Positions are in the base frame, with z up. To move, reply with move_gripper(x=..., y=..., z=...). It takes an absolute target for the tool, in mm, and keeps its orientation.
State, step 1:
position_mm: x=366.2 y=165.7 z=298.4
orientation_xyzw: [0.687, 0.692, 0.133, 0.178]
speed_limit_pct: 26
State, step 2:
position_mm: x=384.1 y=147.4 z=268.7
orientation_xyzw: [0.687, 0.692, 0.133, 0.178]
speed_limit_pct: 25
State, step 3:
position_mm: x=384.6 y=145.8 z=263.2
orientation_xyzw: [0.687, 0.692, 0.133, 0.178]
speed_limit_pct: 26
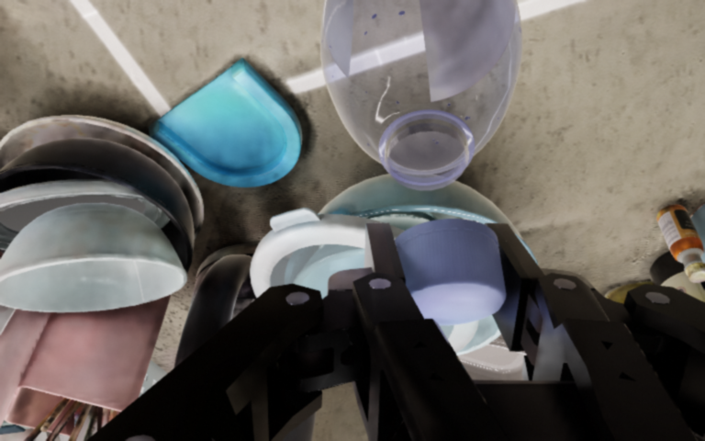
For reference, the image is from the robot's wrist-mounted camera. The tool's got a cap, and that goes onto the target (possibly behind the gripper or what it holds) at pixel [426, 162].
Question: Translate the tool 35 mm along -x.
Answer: move_gripper(x=349.6, y=145.8, z=263.2)

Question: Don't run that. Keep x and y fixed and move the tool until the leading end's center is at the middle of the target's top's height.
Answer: move_gripper(x=384.6, y=145.8, z=233.5)

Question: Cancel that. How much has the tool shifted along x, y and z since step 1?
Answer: x=18.4 y=-19.9 z=-35.2
